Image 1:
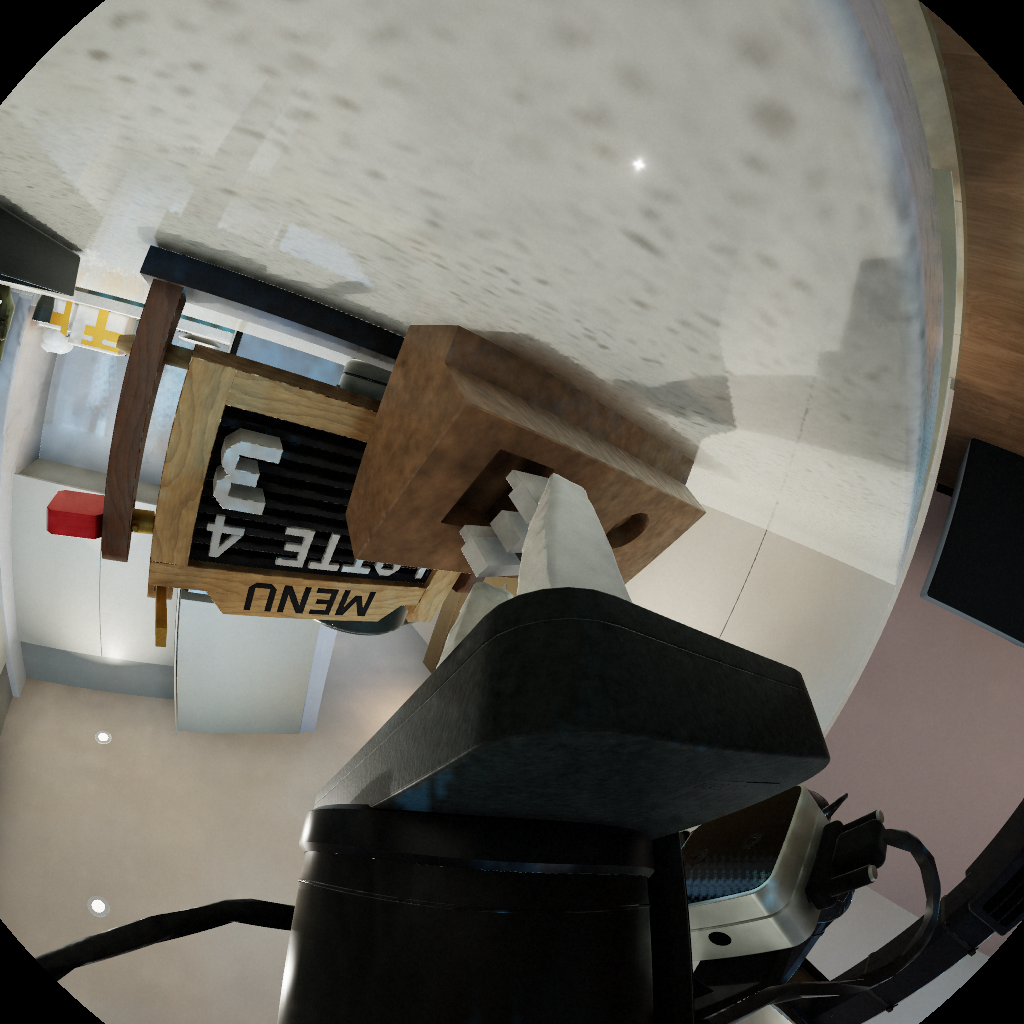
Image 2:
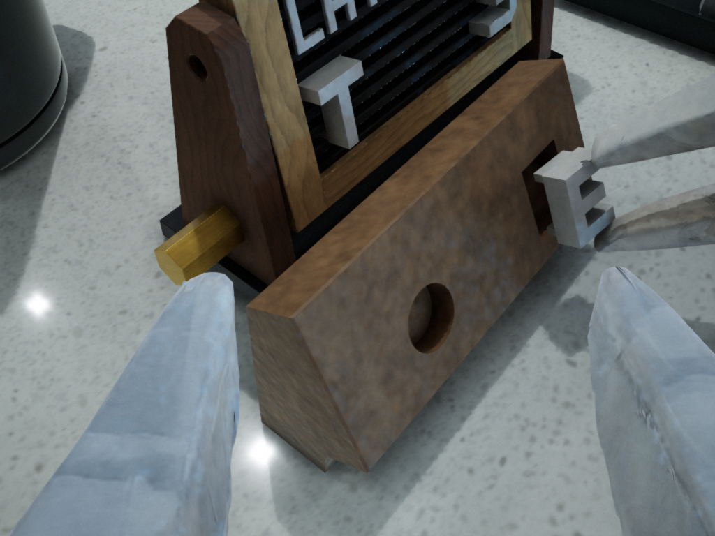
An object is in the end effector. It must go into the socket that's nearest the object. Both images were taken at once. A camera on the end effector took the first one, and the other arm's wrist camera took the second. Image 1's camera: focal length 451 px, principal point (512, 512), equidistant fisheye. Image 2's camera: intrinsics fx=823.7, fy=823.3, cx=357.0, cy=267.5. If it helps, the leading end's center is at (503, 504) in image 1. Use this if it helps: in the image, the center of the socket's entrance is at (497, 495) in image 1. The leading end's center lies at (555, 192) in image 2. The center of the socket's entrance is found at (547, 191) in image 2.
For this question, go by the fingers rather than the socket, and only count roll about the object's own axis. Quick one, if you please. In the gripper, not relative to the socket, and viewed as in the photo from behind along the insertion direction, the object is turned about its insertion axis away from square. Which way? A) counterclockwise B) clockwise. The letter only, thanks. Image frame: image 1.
B

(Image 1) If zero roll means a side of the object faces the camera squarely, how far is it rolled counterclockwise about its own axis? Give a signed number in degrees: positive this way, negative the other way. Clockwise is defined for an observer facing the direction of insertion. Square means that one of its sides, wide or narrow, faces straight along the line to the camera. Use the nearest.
+29.4

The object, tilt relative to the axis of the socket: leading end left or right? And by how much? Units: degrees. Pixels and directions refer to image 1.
left, 5.5°

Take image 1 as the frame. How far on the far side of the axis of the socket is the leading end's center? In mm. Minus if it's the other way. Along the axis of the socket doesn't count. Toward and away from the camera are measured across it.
+0.5

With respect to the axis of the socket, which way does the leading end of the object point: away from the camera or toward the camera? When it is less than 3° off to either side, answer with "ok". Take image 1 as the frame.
toward
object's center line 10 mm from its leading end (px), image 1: (519, 528)
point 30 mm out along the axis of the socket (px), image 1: (535, 572)
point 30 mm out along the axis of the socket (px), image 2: (619, 196)
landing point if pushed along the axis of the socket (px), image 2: (546, 192)
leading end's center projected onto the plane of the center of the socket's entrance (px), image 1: (499, 496)

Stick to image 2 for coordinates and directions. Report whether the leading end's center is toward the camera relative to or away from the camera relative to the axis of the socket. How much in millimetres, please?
toward, 0.5 mm
